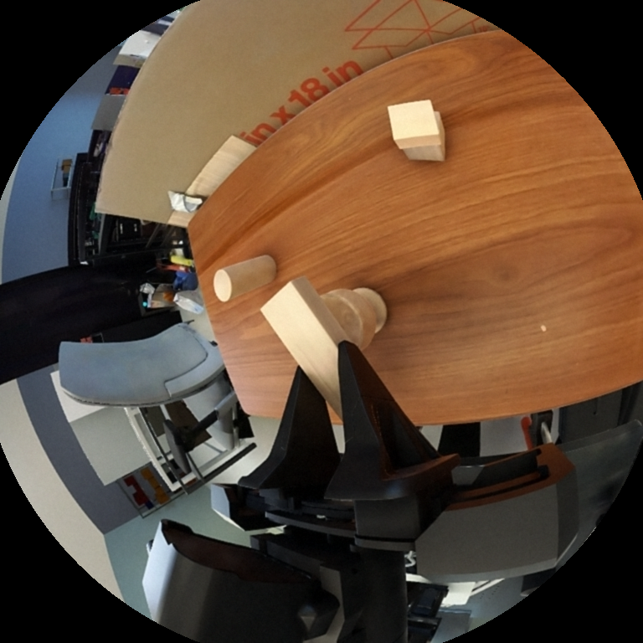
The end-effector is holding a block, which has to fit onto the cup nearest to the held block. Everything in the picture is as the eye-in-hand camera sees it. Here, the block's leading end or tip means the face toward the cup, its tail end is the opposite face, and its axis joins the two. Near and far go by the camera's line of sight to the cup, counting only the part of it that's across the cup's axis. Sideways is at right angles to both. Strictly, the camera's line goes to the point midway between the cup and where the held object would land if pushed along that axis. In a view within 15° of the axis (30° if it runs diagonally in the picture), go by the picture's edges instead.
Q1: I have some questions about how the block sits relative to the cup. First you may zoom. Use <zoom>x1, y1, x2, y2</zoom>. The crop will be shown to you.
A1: <zoom>210, 210, 440, 440</zoom>
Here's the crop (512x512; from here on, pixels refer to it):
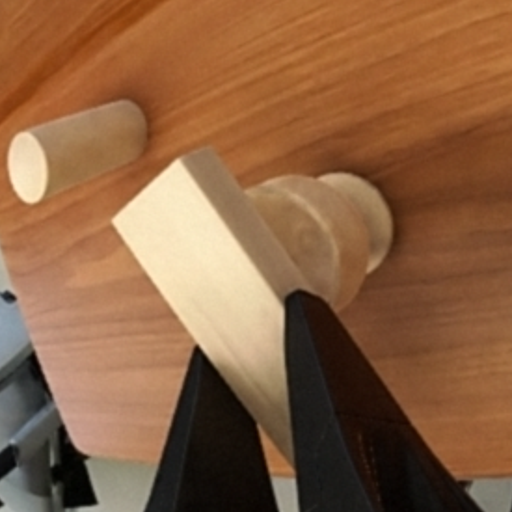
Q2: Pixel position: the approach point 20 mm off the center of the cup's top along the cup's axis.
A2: (229, 283)
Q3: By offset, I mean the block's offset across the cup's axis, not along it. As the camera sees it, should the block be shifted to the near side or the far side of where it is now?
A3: the far side
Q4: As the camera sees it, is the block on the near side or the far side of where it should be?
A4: the near side
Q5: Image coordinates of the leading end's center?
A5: (275, 316)
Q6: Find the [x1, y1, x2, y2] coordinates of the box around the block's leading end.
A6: [144, 143, 409, 454]
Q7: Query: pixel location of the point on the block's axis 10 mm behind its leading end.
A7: (258, 335)
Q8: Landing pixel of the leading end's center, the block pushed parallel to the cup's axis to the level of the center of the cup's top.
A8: (307, 294)
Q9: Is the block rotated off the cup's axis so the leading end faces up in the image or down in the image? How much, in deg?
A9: Up, 9°
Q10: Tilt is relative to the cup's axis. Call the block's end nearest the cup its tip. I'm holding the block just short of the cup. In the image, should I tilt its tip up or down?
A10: Down
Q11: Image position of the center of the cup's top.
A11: (268, 264)
